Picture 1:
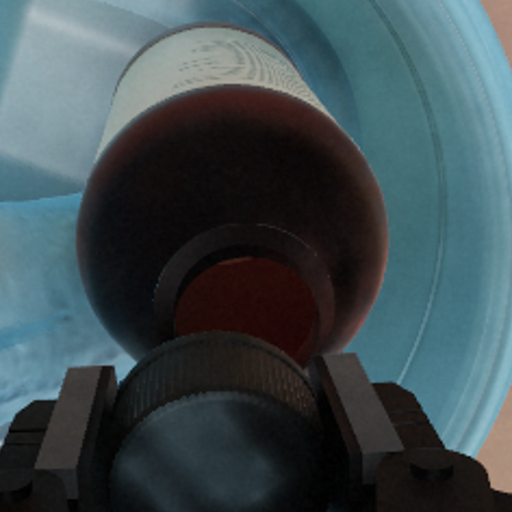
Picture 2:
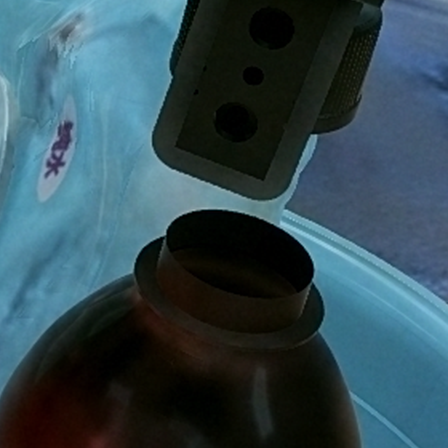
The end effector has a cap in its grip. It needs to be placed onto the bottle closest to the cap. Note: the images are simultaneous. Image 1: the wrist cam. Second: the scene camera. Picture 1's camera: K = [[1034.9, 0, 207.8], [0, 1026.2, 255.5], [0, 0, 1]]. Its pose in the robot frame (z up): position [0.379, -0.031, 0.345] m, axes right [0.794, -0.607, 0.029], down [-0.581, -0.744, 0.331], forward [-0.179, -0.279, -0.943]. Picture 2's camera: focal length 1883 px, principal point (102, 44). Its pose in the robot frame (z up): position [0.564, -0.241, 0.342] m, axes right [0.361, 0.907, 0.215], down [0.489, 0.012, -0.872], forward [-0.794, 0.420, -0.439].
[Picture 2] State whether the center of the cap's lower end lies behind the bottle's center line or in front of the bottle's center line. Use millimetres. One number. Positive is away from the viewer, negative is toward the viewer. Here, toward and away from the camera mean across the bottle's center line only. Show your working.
Picture 2: leading end at (263, 85), bottle at (229, 286)
Picture 1: leading end at (216, 426), bottle at (244, 310)
Let g be the gap along the axis, d the offset away from picture 2's camera, and s the offset to the right in picture 2
s ≈ -4.1 mm
In picture 2 it looks 31.9 mm out along the axis: 0.85 g + 0.53 d = 31.9
In picture 1 it looks -6.8 mm across the axis (right is positive): -0.99 d + 0.1 s = -6.8
Solving: g = 33.5 mm, d = 6.5 mm
Final answer: 6.5
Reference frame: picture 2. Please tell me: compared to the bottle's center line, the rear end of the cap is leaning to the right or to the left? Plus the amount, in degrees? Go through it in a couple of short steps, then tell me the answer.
Leading end at (263, 85)
10 mm back along its center line: (278, 30)
If it were straight, that would be at (279, 30)
The difference has a component of 0.4 px to the left
At about 6.4 px/mm, that's 0.4 / 6.4 = 0.1 mm
Its rear end leans asin(0.1 / 10) = 1° that way, so its leading end points to the right
Final answer: left, 1°
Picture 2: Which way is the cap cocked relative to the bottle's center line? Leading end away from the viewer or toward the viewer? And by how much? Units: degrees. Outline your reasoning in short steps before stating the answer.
Leading end at (263, 85)
10 mm back along its center line: (278, 30)
If it were straight, that would be at (279, 30)
The difference has a component of 0.2 px away from the viewer
At about 2.62 px/mm, that's 0.2 / 2.62 = 0.1 mm
Its rear end leans asin(0.1 / 10) = 1° that way, so its leading end points toward the viewer
Final answer: toward, 1°
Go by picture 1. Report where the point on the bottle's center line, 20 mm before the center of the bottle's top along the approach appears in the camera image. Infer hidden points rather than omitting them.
(252, 358)
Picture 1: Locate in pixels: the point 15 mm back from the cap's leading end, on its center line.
(219, 481)
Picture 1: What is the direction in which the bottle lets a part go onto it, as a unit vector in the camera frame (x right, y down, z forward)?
[-0.03, -0.33, 0.94]
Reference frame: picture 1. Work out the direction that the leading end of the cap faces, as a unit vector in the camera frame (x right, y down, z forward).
[-0.02, -0.34, 0.94]
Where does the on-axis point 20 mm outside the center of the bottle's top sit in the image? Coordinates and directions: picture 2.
(260, 183)
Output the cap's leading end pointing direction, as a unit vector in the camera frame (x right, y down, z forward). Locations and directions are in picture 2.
[-0.21, 0.88, 0.43]
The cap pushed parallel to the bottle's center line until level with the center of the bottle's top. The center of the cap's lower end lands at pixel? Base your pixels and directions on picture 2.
(212, 259)
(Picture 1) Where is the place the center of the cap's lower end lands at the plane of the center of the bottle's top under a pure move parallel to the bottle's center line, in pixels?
(209, 334)
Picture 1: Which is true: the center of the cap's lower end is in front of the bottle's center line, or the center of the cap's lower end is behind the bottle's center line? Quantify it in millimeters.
behind, 3.7 mm
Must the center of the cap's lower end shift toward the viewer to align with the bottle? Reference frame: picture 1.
yes
